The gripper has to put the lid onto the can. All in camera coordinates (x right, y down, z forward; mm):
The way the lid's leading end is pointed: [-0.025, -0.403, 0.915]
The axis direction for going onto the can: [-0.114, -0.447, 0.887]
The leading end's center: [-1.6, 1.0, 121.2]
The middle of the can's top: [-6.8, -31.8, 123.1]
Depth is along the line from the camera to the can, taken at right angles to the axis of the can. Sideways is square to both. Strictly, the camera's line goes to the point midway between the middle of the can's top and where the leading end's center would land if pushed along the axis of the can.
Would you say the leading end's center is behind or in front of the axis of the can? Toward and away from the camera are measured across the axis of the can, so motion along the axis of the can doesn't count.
Behind
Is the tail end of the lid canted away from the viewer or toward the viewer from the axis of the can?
Toward
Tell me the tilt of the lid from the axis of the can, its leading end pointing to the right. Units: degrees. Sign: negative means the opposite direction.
4
